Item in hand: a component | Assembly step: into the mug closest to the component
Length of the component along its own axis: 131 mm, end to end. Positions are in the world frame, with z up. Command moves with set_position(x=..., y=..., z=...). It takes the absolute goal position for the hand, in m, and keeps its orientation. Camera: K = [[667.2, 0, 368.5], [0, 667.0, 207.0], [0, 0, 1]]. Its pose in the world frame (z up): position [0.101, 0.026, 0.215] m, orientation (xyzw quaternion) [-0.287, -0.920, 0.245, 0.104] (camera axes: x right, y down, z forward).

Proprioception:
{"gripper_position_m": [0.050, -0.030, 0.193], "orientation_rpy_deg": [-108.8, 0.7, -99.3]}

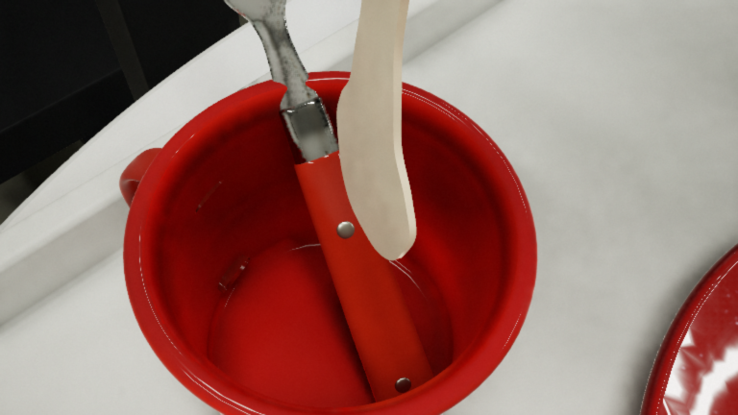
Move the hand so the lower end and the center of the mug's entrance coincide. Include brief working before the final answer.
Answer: Now at [0.050, -0.030, 0.193]
Move by [0.004, -0.005, -0.003]
x: 0.050 + 0.004 = 0.054
y: -0.030 - 0.005 = -0.035
z: 0.193 - 0.003 = 0.190
Answer: set_position(x=0.054, y=-0.035, z=0.190)
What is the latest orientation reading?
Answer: [-108.8, 0.7, -99.3]
